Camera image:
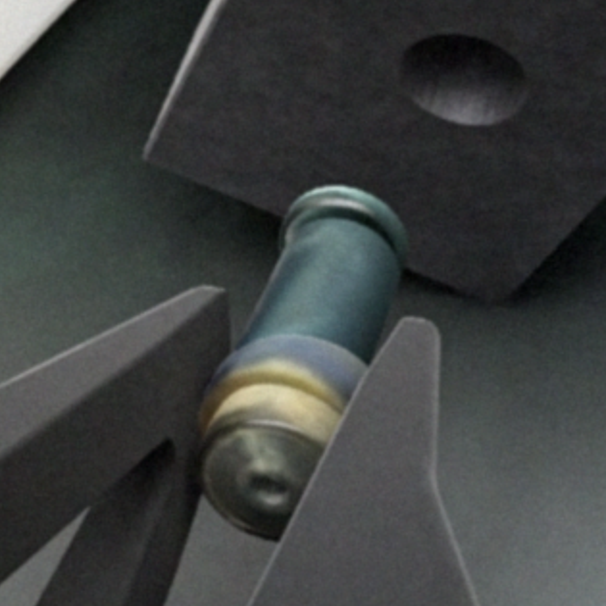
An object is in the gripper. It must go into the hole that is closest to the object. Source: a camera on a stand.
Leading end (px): (346, 237)
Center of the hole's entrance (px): (463, 81)
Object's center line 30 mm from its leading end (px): (266, 446)
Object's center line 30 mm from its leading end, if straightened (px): (273, 501)
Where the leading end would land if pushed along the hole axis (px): (388, 86)
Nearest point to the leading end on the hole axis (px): (429, 234)

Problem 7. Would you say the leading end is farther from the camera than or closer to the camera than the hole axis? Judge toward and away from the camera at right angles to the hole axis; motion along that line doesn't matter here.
Farther

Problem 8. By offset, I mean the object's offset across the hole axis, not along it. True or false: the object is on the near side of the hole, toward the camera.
False

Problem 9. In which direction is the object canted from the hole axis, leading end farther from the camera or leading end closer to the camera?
Farther

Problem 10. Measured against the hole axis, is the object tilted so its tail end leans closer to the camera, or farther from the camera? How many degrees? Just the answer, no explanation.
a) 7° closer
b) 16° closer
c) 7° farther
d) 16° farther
b

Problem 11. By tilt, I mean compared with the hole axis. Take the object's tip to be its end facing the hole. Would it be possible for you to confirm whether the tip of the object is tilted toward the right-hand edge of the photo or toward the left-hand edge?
It is tilted toward the right-hand edge.

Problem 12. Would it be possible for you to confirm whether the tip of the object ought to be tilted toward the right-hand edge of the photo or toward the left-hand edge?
It ought to be tilted toward the left-hand edge.

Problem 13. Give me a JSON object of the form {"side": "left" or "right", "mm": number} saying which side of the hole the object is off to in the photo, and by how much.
{"side": "left", "mm": 8.7}

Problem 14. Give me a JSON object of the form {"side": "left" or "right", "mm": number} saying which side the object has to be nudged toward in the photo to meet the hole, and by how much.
{"side": "right", "mm": 8.7}
